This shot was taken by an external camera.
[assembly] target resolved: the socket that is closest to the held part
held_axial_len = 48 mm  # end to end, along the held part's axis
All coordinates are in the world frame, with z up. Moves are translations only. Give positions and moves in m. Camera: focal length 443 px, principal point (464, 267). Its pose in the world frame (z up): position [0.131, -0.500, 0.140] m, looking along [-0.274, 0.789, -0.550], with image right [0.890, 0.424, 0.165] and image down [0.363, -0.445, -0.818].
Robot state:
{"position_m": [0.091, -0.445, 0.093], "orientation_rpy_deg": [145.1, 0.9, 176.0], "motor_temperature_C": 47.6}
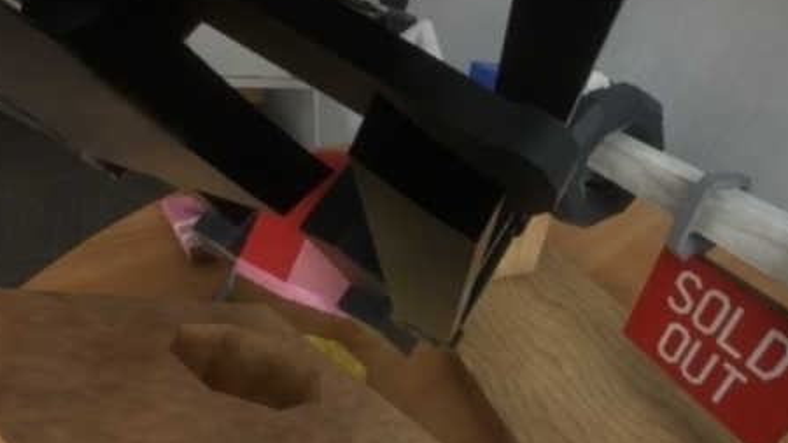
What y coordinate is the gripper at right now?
-0.445

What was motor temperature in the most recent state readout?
47.6 C

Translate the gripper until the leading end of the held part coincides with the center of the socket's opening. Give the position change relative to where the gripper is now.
[-0.003, -0.009, -0.010]
